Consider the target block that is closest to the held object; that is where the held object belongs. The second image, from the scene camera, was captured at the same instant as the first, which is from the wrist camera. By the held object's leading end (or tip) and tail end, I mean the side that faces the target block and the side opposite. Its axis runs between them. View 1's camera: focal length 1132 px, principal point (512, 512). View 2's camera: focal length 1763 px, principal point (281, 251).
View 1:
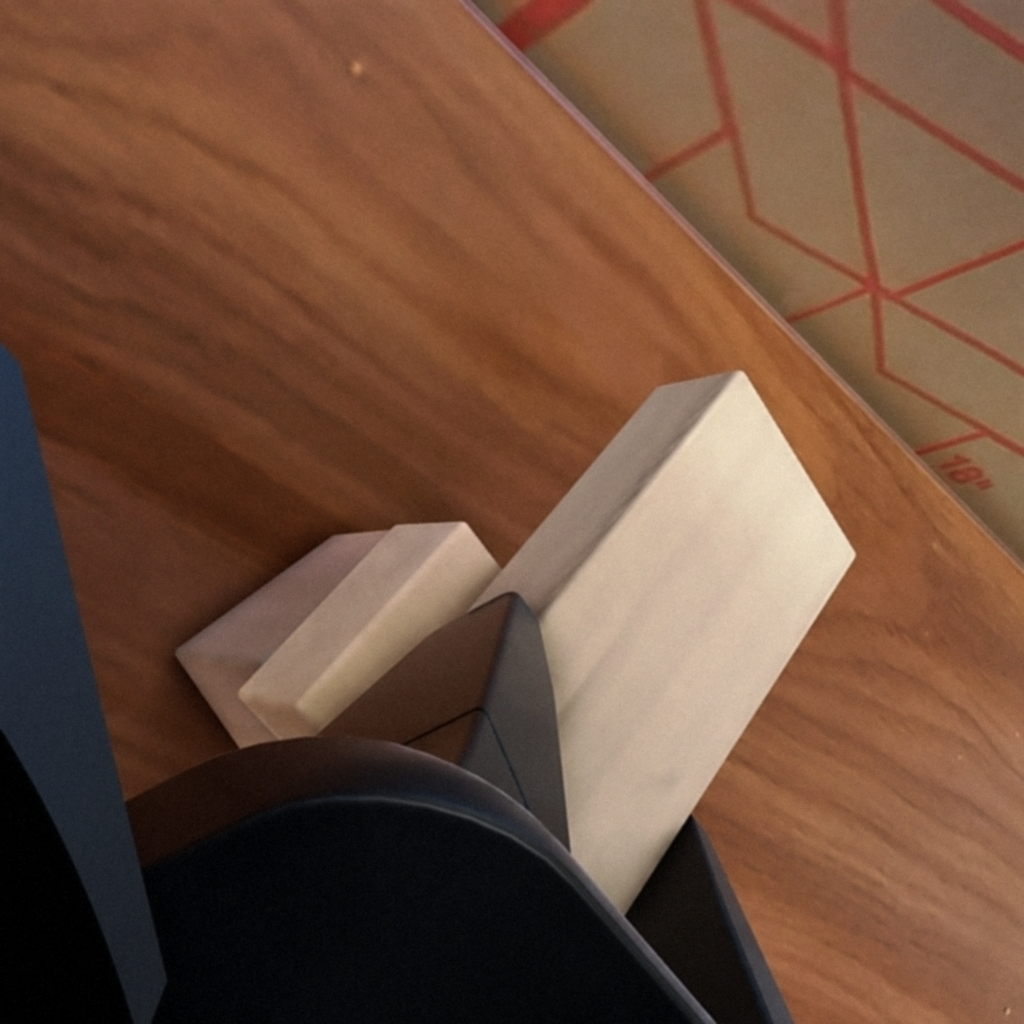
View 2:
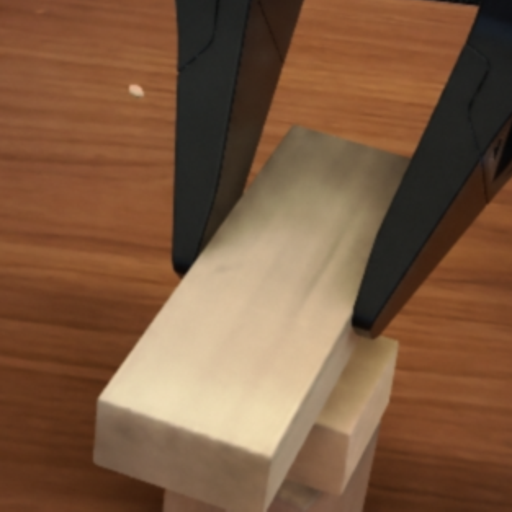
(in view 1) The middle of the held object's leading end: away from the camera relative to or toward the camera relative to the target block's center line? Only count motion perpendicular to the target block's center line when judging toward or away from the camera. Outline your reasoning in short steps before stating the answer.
View 1: leading end at (509, 742), target block at (462, 701)
View 2: leading end at (274, 332), target block at (299, 360)
Let g be the gap along the axis, d the offset away from view 1's camera, and s the offset downward in view 1
s ≈ 3.3 mm
In view 1 it looks 5.8 mm out along the axis: 0.56 g + 0.83 d - 0.02 s = 5.8
In view 2 it looks 4.2 mm out along the axis: 0.77 g - 0.2 d + 0.61 s = 4.2
Solving: g = 4.0 mm, d = 4.4 mm
Answer: Away

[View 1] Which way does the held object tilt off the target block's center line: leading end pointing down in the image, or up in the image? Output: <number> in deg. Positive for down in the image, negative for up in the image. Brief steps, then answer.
Leading end at (509, 742)
10 mm back along its center line: (566, 754)
If it were straight, that would be at (566, 754)
The difference has a component of 0.7 px up in the image
At about 9.98 px/mm, that's 0.7 / 9.98 = 0.1 mm
Its tail end leans asin(0.1 / 10) = 1° that way, so its leading end points down in the image
Answer: +1

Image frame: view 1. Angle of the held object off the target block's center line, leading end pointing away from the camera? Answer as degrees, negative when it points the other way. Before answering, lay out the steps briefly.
If it were straight, the held object would be seen about 37° from end-on
It's seen about 37° from end-on
Its tail end leans 37 - 37 = 0°
Answer: 0

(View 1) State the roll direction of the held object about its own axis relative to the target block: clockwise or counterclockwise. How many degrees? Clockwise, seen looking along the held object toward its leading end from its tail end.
Counterclockwise, 1 degree

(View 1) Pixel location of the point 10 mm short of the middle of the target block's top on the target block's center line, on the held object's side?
(515, 711)

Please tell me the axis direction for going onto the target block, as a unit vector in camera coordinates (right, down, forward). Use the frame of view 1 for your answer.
[-0.58, 0.04, 0.81]

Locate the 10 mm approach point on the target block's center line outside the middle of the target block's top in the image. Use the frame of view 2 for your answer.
(306, 317)

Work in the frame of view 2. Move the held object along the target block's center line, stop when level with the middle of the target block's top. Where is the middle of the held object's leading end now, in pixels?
(271, 349)

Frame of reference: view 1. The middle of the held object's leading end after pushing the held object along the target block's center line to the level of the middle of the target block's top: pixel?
(488, 737)
